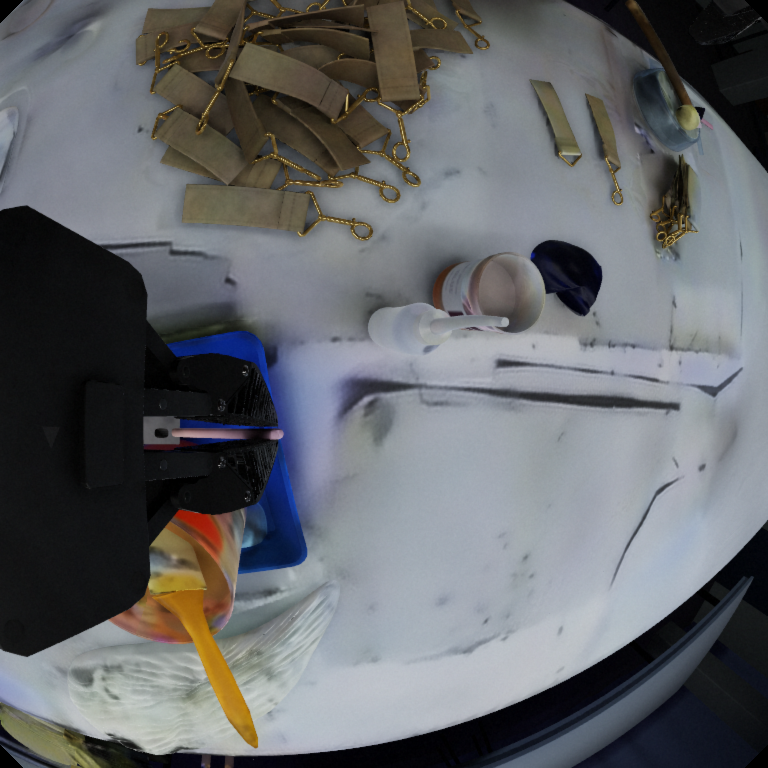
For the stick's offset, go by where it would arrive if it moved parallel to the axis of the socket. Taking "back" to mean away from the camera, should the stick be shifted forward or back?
forward

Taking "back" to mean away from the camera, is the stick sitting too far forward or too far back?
too far back

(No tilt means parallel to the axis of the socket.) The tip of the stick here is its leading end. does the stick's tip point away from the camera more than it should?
yes

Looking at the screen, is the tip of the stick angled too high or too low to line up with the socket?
Too low

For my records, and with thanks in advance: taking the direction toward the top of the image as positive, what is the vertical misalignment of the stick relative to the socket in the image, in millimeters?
+1.3 mm
